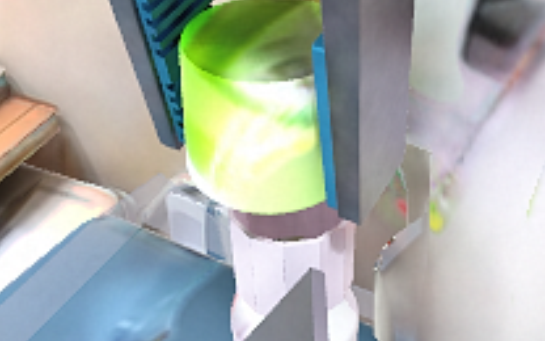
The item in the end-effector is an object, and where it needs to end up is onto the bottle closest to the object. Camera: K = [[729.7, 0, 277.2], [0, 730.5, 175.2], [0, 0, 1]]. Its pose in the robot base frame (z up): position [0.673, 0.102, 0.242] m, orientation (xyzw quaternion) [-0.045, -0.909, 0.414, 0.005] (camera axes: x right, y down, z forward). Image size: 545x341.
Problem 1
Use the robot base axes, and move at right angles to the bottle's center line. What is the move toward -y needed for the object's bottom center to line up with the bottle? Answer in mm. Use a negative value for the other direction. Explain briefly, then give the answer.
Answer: Move to the right ≈ 4.4 mm, along [-1.00, 0.07, 0.00]
Move further from the camera ≈ 6.3 mm, along [-0.07, -1.00, 0.00]
y: 4.4 × 0.07 + 6.3 × -1.0 = -6.0 mm
Final answer: 6.0

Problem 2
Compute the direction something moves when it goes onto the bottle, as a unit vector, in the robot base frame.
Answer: [0.00, 0.00, -1.00]

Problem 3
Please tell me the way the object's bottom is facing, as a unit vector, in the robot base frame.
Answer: [0.00, 0.00, -1.00]

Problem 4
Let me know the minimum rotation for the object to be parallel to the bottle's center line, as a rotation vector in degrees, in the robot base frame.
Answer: [0, 0, 0]

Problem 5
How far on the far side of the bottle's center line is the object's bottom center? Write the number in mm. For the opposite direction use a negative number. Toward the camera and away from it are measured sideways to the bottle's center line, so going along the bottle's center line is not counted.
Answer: -6.3

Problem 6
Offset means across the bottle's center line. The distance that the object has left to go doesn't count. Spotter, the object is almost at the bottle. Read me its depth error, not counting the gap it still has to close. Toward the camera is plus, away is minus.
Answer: +6.3 mm
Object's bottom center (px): [271, 157]
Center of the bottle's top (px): [290, 199]
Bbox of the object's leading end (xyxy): [187, 108, 355, 215]
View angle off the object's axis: 50°
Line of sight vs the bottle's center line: 47°
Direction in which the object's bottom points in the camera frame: [0.03, 0.75, 0.66]
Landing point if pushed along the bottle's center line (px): [273, 216]
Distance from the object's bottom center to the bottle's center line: 7.7 mm
